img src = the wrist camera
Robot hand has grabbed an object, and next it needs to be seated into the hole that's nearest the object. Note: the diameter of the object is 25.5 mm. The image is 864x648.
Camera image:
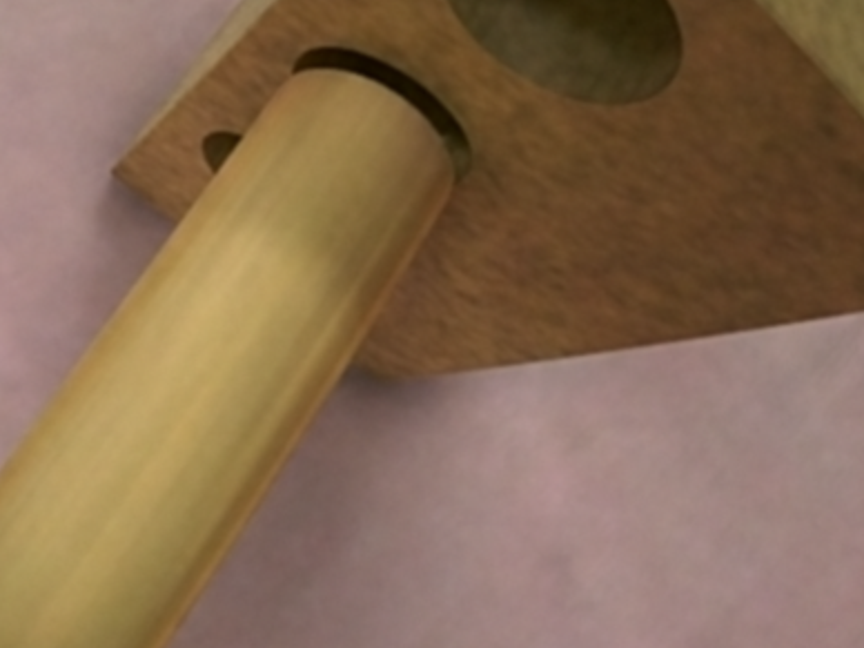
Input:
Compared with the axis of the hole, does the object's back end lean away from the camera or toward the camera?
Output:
toward
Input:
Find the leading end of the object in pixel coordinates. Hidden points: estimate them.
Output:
(367, 138)
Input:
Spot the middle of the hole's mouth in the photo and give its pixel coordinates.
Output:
(380, 119)
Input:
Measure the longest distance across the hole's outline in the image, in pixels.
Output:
207 px
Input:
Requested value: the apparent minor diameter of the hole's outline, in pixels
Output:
97 px
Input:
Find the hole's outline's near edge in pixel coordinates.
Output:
(409, 75)
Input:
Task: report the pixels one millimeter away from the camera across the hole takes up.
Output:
3.7
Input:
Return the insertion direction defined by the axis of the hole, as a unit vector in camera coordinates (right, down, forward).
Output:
[0.56, -0.78, 0.29]
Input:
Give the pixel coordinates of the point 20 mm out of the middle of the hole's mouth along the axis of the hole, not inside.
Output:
(300, 241)
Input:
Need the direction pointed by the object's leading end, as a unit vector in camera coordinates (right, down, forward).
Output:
[0.55, -0.74, 0.38]
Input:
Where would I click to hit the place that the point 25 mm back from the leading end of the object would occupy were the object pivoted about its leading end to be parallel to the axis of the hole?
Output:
(263, 294)
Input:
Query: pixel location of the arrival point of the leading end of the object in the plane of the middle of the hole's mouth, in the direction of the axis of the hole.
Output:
(379, 119)
